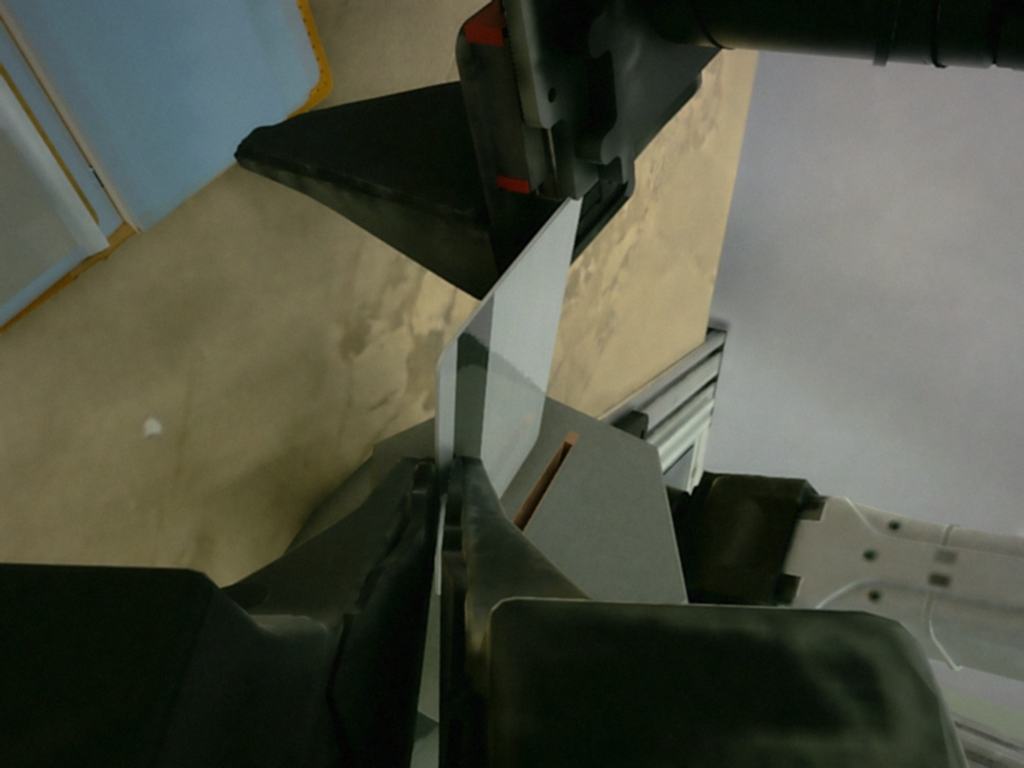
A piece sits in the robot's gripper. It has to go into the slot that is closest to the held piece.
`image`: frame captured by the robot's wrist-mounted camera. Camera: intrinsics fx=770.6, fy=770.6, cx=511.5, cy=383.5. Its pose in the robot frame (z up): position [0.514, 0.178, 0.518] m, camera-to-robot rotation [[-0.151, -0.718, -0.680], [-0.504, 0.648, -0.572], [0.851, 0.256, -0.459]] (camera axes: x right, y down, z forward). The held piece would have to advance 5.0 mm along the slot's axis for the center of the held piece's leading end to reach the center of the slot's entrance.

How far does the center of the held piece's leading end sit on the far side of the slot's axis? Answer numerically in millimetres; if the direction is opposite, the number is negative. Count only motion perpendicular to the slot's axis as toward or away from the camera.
-2.7
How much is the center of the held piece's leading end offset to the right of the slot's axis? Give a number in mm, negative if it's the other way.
-8.6
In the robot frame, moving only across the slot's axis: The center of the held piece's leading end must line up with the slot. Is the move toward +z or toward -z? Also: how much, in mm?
6.7 mm +z
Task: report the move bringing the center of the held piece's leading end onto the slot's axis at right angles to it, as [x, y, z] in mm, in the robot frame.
[-1.9, -5.7, 6.7]
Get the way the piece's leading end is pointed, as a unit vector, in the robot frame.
[-0.97, 0.01, -0.26]
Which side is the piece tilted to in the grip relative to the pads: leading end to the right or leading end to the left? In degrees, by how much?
1 deg left
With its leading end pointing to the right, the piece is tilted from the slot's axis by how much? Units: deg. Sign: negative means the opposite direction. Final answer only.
1
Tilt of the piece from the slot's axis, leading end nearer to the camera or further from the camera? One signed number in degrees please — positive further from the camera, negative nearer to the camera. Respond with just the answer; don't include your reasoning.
-1
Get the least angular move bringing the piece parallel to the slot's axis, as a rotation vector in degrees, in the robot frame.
[0, -1, 1]
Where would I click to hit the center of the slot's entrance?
[522, 518]
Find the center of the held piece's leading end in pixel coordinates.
[490, 512]
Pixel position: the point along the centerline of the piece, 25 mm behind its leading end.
[496, 457]
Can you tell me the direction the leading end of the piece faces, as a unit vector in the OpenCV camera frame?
[-0.08, 0.64, 0.77]
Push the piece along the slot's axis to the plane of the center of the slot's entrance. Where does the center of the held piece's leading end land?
[489, 521]
